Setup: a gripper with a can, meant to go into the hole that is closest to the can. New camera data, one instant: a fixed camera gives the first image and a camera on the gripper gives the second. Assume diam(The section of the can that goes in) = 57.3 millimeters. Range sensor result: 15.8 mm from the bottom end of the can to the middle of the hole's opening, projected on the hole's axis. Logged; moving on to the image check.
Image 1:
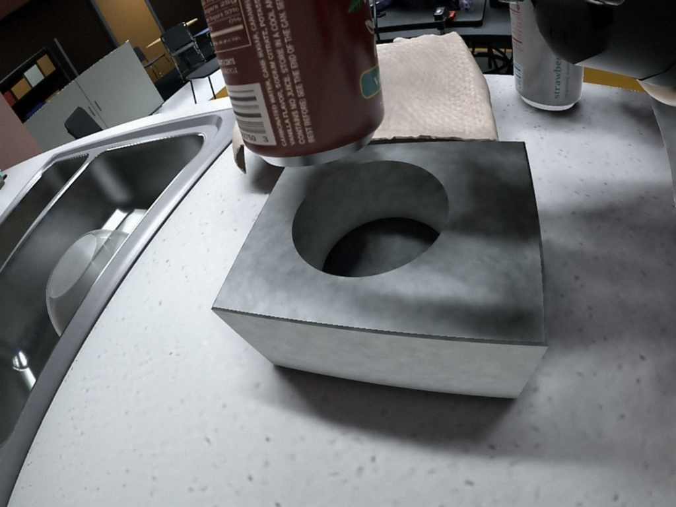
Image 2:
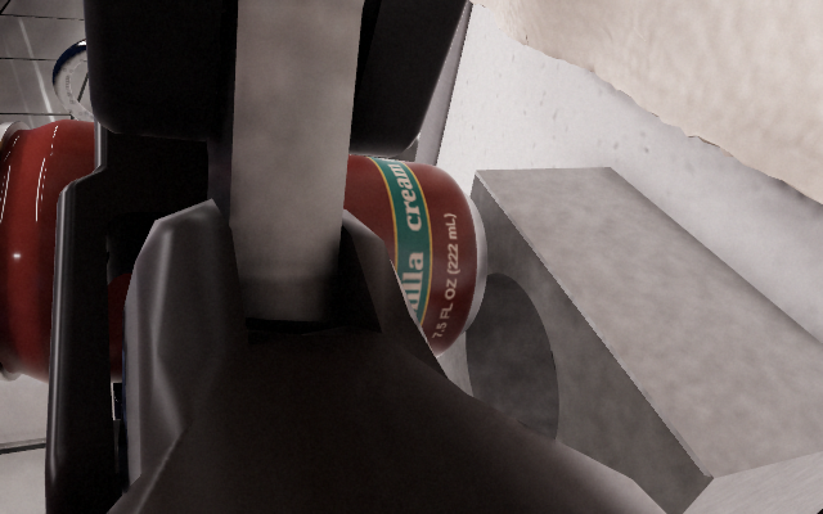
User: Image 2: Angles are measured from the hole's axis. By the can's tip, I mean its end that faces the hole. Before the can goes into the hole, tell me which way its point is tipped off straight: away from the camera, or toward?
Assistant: Away
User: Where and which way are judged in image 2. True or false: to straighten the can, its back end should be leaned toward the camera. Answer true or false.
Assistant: false
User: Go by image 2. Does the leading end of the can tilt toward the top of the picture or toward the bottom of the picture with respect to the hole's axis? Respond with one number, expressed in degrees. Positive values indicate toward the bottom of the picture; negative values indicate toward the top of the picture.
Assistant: +4
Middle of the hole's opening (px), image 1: (367, 210)
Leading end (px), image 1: (317, 141)
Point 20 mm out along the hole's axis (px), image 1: (353, 167)
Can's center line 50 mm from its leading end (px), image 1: (290, 21)
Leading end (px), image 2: (444, 263)
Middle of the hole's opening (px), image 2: (504, 368)
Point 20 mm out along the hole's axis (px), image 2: (442, 377)
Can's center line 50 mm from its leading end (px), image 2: (277, 258)
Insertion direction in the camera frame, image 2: [0.95, -0.07, 0.29]
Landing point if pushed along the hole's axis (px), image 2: (492, 259)
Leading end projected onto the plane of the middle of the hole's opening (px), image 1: (329, 170)
